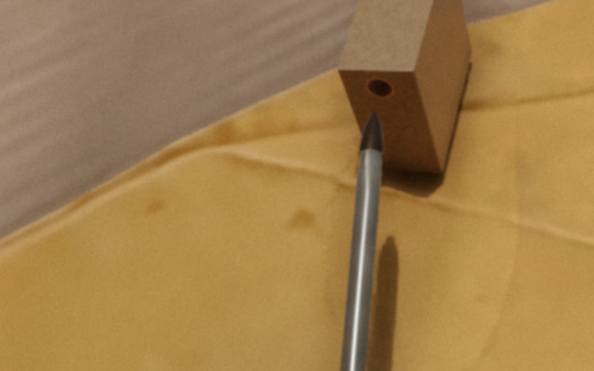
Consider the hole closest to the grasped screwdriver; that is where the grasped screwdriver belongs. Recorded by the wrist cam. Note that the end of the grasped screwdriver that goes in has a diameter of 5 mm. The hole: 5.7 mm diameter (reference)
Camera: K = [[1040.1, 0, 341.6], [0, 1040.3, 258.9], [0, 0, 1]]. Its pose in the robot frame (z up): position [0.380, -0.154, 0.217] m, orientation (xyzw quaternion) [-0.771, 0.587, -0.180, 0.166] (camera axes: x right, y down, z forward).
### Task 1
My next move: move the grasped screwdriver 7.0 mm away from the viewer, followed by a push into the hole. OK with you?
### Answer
No. Tilt the grasped screwdriver's back end 10.0° to the left and 3.9° toward the viewer, pivoting on its leading end. Then make that move, and slide it straight in.

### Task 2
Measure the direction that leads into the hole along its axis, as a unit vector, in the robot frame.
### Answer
[1.00, 0.00, 0.00]

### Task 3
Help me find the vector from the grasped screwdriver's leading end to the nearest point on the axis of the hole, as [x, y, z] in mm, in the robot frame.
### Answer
[0.0, 0.9, -6.9]
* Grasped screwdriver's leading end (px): (374,113)
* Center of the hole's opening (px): (379,88)
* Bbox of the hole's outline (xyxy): [367, 79, 392, 96]
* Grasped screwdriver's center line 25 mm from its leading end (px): (365,220)
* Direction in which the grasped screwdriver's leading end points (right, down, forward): [0.08, -0.91, 0.40]
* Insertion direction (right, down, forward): [0.25, -0.85, 0.47]
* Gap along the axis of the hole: 12.2 mm
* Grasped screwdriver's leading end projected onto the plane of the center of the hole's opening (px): (387,69)
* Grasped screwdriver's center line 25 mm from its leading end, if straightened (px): (345,211)
